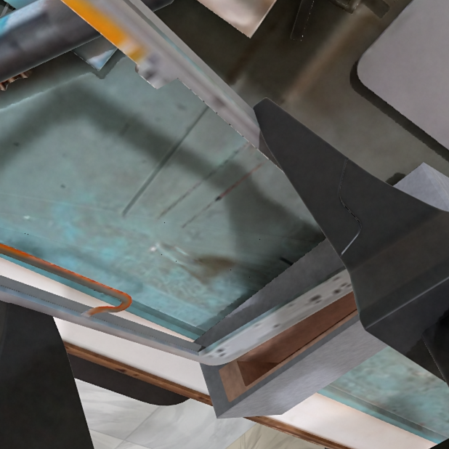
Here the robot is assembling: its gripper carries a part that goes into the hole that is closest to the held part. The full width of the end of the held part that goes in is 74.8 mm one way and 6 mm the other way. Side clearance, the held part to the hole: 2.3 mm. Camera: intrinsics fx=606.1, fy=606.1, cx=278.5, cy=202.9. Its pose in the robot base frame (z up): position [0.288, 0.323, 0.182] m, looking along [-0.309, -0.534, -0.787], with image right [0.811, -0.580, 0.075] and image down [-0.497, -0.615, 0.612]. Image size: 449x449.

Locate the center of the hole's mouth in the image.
(317, 319)

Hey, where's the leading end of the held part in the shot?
(303, 310)

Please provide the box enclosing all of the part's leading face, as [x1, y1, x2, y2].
[222, 252, 394, 364]

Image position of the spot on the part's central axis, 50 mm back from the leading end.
(219, 264)

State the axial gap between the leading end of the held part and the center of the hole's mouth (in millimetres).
9.5 mm

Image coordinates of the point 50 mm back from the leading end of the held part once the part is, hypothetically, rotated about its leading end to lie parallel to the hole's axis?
(197, 294)

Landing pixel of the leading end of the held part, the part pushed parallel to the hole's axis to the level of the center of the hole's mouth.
(320, 312)

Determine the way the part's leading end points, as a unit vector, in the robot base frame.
[-0.03, -0.94, -0.34]

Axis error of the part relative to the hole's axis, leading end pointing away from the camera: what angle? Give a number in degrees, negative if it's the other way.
+7

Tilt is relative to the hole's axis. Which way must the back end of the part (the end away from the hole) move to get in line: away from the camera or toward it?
Away from the camera

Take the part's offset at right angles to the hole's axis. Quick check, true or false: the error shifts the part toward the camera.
True

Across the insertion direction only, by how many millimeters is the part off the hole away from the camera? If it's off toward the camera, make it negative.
-0.8 mm

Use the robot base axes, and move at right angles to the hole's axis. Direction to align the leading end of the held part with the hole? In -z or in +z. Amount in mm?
+z, 1.3 mm

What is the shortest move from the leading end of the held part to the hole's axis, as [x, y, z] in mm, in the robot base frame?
[-2.0, -1.0, 1.3]

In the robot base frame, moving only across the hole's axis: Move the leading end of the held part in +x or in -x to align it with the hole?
-x

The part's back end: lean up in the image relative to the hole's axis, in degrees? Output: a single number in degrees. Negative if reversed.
+10

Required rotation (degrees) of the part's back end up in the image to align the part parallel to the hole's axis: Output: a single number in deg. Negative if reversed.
-10
